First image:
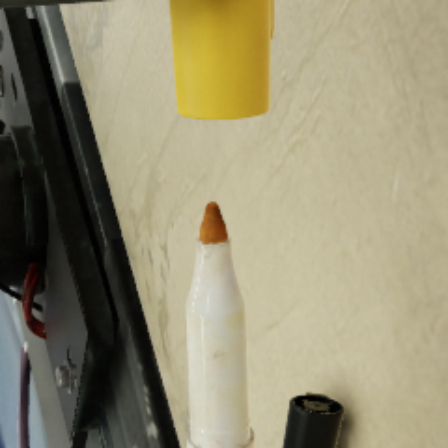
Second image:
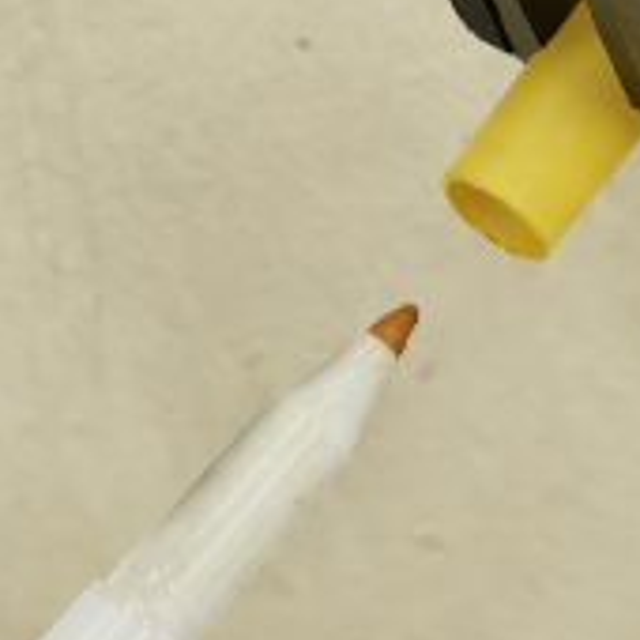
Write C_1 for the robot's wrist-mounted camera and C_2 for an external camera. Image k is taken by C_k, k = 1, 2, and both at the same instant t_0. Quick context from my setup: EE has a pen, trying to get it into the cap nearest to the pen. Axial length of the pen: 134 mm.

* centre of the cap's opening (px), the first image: (223, 110)
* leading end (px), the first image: (212, 202)
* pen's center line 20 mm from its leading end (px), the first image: (217, 349)
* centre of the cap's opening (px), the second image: (493, 219)
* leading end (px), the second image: (415, 306)
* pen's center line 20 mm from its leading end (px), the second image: (254, 491)
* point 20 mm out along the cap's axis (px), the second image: (348, 408)
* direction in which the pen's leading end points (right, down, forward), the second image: [0.65, -0.72, 0.25]
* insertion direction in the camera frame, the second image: [0.60, -0.75, 0.28]
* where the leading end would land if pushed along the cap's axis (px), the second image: (490, 208)
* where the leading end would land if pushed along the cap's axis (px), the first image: (208, 112)

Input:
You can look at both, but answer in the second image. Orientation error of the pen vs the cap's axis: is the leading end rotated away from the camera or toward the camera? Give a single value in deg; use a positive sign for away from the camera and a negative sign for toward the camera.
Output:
-1.8

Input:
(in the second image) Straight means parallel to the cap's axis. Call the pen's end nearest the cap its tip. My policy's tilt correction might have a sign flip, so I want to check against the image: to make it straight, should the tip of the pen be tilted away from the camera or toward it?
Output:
The tip should be tilted away from the camera.

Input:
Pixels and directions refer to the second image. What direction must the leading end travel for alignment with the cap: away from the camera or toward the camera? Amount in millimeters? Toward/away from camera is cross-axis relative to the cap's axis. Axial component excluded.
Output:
away, 1.7 mm

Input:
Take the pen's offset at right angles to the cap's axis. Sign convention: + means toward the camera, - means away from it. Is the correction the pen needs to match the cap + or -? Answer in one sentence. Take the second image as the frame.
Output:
The correction is -.

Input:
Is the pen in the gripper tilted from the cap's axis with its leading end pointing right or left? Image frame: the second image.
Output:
right

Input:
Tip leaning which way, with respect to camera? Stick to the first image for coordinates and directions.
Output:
Toward the camera.

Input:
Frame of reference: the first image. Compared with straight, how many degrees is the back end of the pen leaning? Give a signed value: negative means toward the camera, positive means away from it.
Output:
+3.7°
